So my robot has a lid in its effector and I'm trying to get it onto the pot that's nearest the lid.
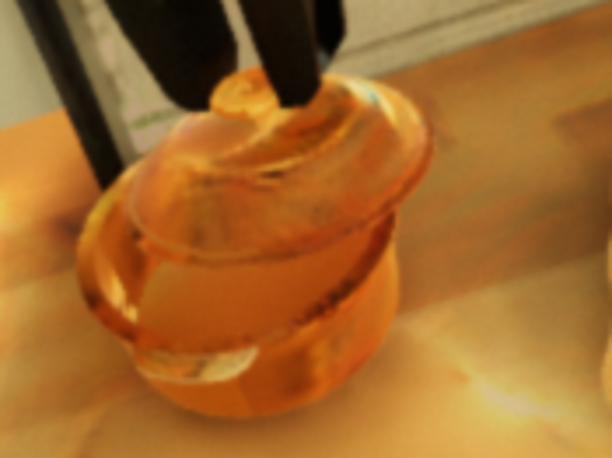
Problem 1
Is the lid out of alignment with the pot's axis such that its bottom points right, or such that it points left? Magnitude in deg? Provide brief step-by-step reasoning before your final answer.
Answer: Bottom at (274, 165)
20 mm back along its center line: (254, 100)
If it were straight, that would be at (256, 106)
The difference has a component of 0.2 px left
At about 4.0 px/mm, that's 0.2 / 4.0 = 0.0 mm
Its upper end leans asin(0.0 / 20) = 0° that way
Final answer: 0°

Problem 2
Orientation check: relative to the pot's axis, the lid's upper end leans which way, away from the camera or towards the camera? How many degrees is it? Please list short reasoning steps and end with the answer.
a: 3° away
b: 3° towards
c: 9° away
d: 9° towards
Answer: If it were straight, the lid would be seen about 50° from end-on
It's seen about 59° from end-on
Its upper end leans 59 - 50 = 9° away from the camera, so its bottom points towards the camera
Final answer: c

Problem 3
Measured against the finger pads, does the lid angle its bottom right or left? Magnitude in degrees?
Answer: 0°

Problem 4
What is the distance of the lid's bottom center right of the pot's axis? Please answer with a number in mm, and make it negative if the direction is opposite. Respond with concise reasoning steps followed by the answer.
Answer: Bottom at (274, 165), pot at (231, 220)
Gap along the axis ≈ 13.4 mm
Pushed straight on, it lands at (286, 201)
Its miss has a component of 57.6 px right
Scale that way ≈ 3.69 px/mm
Offset = 57.6 / 3.69 = 15.6 mm
Final answer: 15.6
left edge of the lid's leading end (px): (123, 217)
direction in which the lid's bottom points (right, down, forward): [0.30, 0.81, 0.51]
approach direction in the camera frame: [0.27, 0.72, 0.64]
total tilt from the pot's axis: 9°
